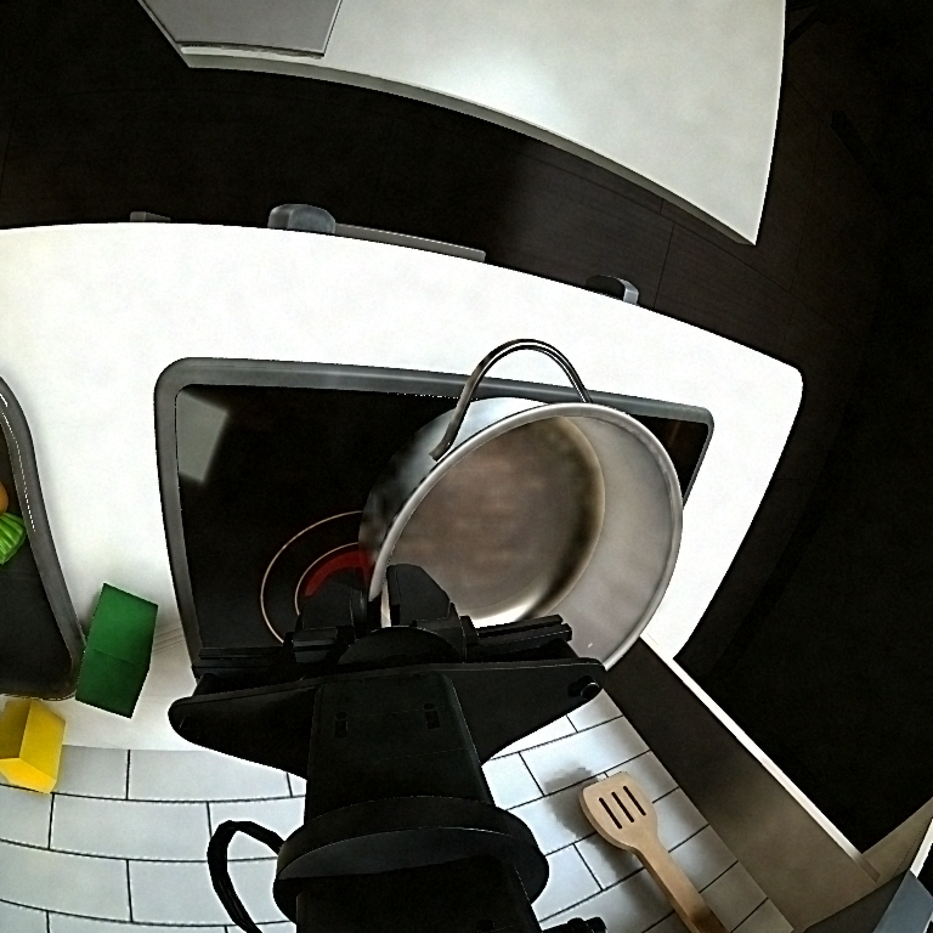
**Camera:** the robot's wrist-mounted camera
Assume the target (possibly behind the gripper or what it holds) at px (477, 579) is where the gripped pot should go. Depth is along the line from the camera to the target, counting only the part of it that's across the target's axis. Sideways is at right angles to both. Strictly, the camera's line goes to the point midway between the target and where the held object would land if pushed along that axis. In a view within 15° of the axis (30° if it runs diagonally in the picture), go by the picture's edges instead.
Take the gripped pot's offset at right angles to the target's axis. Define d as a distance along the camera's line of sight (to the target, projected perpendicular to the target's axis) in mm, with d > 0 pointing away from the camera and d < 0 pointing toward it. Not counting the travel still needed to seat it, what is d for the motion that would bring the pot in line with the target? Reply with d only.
36.2
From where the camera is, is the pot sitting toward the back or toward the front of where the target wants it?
front
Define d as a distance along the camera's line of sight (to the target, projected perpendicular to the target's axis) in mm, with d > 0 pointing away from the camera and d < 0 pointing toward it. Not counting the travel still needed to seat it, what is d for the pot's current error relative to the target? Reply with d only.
-36.2
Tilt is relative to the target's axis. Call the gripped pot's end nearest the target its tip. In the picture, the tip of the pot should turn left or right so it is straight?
right
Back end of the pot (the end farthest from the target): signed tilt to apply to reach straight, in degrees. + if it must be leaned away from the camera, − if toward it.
9°
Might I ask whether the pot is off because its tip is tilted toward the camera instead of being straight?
No
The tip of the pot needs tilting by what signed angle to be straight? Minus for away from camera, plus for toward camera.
+9°
